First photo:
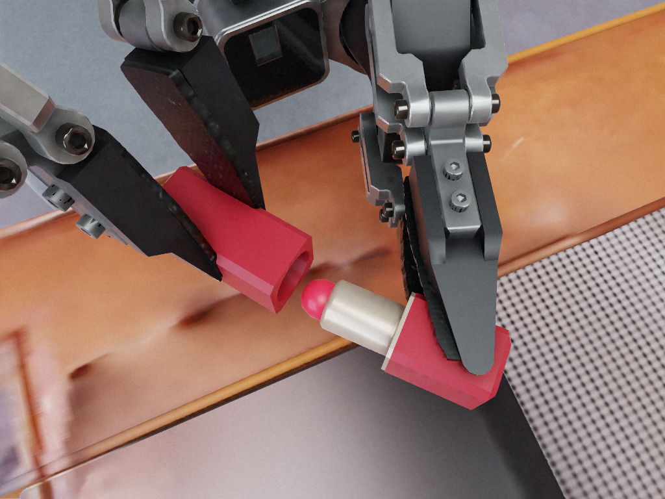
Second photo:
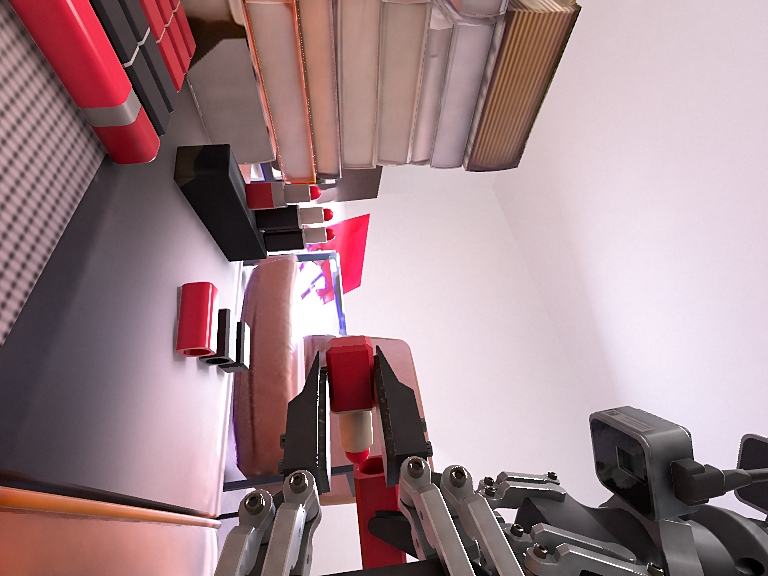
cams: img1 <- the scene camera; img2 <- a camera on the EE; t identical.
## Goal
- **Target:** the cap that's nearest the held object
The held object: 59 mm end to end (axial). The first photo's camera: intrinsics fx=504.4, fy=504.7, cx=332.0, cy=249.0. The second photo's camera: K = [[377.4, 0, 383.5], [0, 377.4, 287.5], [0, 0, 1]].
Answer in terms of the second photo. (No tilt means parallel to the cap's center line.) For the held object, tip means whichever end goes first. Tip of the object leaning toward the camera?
No
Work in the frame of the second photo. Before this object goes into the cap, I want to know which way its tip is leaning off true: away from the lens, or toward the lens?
Away from the lens
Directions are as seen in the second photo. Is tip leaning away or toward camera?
away
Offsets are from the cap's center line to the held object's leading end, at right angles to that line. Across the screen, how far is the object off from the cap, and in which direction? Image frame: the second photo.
7.7 mm to the left
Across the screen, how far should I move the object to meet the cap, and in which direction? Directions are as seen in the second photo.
7.7 mm to the right
